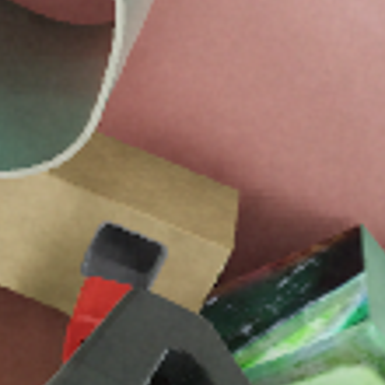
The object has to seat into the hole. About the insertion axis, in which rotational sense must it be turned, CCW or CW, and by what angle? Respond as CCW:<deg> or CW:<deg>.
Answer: CW:10

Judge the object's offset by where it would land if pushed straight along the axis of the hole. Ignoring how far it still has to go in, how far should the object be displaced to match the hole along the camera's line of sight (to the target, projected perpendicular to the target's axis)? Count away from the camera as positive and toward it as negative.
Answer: -4 mm

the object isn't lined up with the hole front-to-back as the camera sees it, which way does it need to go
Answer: forward, toward the camera
